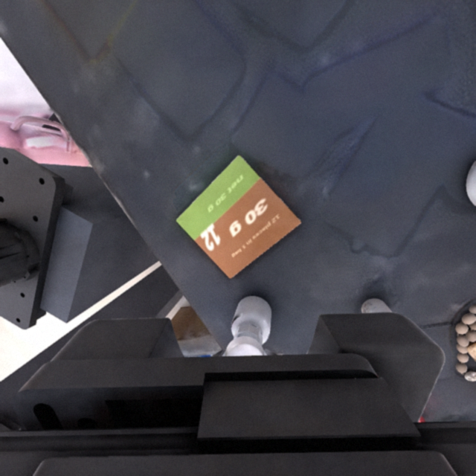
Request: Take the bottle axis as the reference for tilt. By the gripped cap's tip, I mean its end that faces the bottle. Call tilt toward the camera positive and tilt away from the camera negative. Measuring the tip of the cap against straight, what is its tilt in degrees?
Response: -14°
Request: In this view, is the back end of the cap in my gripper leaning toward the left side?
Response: No
